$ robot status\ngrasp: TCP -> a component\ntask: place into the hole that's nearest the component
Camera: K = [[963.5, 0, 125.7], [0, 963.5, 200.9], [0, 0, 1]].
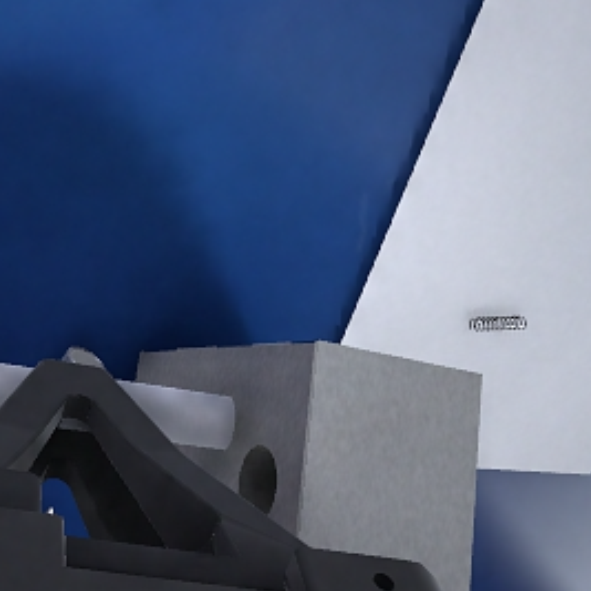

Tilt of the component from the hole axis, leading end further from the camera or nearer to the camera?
nearer

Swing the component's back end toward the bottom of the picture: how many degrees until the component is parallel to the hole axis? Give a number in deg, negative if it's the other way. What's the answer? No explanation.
-1

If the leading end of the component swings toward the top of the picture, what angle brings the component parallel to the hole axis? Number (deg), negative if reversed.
-1

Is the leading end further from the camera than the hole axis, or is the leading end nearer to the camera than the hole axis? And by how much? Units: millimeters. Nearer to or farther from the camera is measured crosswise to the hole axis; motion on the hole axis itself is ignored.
further, 12.5 mm

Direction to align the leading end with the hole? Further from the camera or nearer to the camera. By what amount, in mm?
nearer, 12.5 mm

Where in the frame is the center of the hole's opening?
(257, 483)

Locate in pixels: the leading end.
(226, 422)

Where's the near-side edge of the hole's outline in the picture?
(276, 487)

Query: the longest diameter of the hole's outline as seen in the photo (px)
77 px

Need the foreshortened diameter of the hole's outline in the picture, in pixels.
39 px

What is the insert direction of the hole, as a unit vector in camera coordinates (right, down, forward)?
[0.91, 0.22, 0.34]

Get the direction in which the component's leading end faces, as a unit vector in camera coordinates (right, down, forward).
[0.97, 0.17, 0.19]

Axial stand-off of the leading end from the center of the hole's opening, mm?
1.9 mm

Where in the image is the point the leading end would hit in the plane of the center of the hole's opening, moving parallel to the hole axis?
(234, 424)

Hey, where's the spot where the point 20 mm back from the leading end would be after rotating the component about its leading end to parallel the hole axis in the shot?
(143, 409)

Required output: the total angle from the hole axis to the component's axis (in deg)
10°
